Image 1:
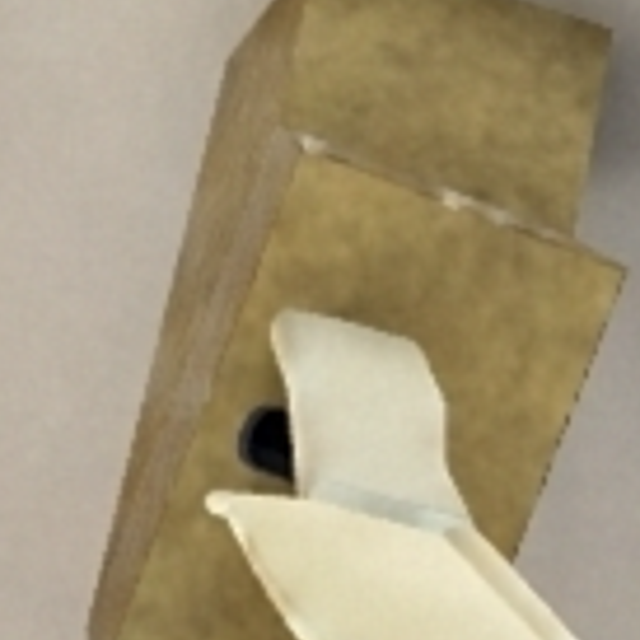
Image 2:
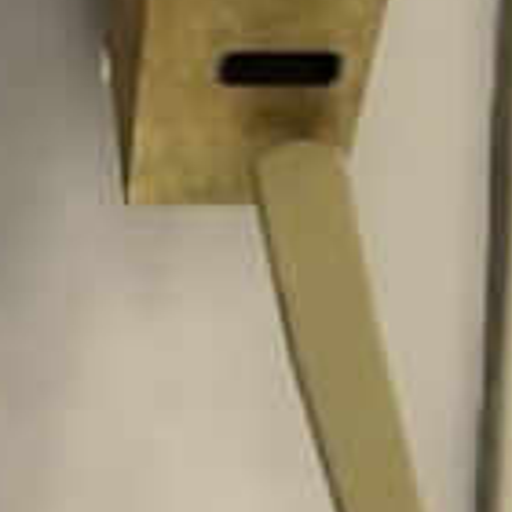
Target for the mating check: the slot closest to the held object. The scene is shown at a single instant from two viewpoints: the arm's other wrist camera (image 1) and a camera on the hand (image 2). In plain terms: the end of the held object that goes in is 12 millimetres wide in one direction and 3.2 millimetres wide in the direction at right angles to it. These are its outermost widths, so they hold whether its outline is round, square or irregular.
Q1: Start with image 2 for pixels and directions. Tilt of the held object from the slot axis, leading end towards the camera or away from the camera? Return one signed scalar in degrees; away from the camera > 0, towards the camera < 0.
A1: 1.1
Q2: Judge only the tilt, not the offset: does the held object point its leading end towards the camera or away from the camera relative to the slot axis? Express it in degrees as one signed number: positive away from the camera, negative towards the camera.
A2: 1.1
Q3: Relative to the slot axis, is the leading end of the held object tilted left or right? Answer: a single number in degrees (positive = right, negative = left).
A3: -0.6
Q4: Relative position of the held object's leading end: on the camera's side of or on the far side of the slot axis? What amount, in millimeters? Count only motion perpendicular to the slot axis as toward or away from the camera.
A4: Far side, 9.9 mm
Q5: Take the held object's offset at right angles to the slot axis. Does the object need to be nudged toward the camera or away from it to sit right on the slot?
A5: Toward it
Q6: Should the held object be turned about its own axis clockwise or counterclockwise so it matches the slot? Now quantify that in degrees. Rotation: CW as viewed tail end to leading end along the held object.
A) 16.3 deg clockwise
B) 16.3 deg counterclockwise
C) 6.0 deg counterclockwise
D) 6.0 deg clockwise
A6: D
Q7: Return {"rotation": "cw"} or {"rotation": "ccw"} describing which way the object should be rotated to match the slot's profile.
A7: {"rotation": "cw"}
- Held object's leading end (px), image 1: [343, 340]
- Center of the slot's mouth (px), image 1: [332, 462]
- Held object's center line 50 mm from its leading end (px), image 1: [403, 446]
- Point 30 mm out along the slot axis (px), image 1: [367, 527]
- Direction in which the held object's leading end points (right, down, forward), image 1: [-0.12, -0.17, 0.98]
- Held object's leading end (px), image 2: [293, 144]
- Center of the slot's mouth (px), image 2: [279, 69]
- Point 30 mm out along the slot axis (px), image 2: [312, 275]
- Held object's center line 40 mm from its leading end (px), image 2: [339, 414]
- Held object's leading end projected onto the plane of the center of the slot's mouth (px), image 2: [291, 130]
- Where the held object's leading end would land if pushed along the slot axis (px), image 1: [341, 337]
